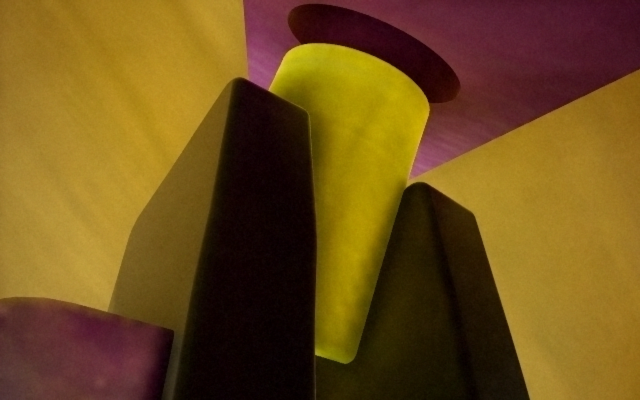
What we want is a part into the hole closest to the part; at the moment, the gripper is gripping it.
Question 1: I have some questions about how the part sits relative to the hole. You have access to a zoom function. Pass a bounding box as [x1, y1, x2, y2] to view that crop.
[210, 0, 500, 290]
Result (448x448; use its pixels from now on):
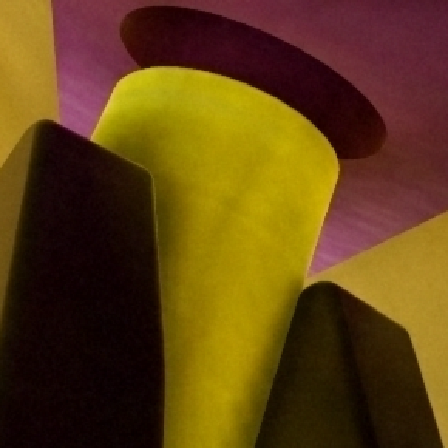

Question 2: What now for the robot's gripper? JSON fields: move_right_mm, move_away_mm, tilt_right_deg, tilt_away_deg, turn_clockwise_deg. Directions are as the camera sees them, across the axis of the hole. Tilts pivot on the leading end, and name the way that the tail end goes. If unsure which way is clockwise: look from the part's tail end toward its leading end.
{"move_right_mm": 0.3, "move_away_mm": -0.2, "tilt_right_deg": -3, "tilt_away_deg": 9, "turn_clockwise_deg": 0}
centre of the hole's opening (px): [250, 89]
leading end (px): [224, 137]
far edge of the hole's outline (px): [232, 129]
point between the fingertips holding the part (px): [137, 330]
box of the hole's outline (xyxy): [120, 6, 386, 159]
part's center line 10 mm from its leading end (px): [171, 270]
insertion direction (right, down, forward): [0.41, -0.90, 0.11]
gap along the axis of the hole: 3.7 mm
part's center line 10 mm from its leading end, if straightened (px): [162, 272]
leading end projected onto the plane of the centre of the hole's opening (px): [246, 88]
